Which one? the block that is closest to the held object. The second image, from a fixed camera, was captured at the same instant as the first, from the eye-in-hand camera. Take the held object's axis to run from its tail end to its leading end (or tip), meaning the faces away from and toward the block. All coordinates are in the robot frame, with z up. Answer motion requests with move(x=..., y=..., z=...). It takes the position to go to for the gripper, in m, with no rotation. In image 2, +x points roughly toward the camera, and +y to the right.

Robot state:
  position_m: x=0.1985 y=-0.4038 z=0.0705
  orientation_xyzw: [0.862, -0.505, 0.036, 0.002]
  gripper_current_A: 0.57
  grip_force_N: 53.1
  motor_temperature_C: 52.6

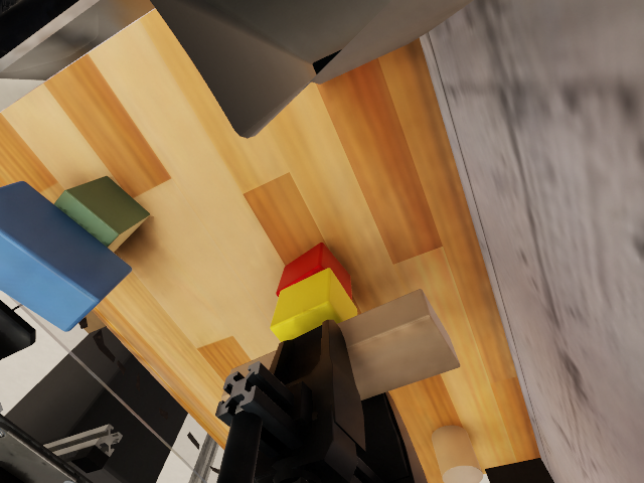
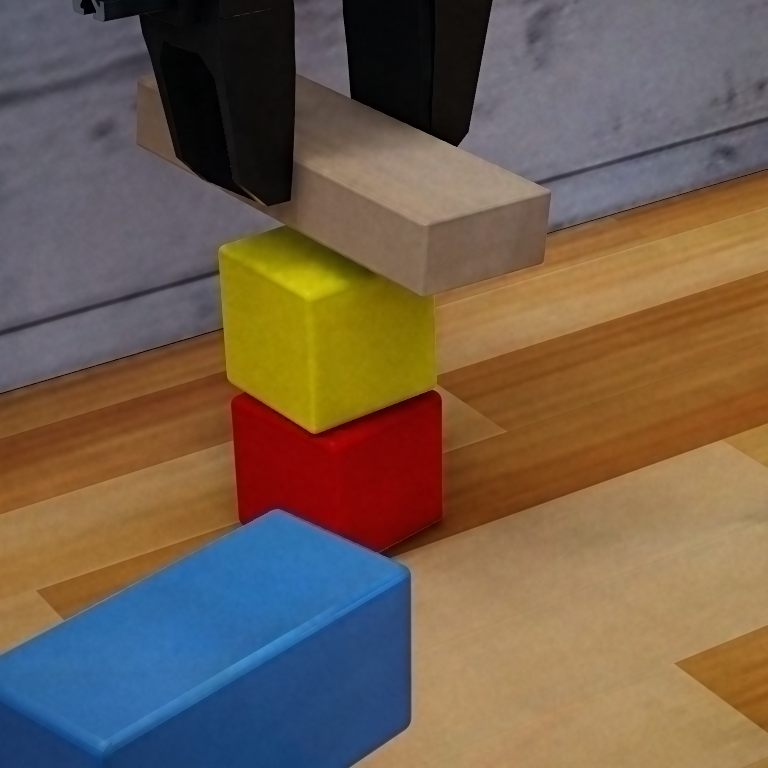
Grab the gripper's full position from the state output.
x=0.1985 y=-0.4038 z=0.0705
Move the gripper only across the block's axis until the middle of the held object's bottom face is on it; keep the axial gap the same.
move(x=0.2068, y=-0.4062, z=0.0705)
